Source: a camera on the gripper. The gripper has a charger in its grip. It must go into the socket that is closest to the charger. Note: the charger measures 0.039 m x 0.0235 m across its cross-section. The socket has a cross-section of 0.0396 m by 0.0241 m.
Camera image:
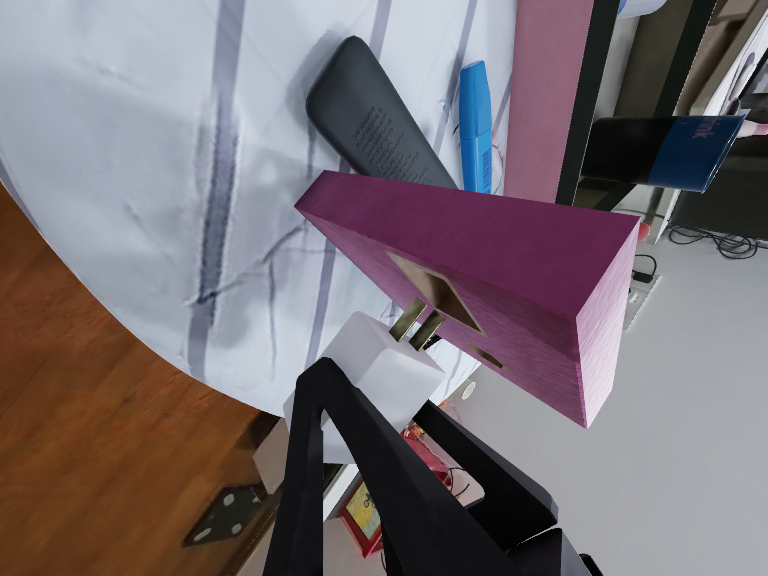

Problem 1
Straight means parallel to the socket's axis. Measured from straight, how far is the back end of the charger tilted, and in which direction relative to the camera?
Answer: 12°, away from the camera

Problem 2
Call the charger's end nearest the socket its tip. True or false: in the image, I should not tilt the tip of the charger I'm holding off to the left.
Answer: False

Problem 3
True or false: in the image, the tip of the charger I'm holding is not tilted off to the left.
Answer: True

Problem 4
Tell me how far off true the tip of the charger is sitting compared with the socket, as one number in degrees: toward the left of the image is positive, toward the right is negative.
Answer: -2°
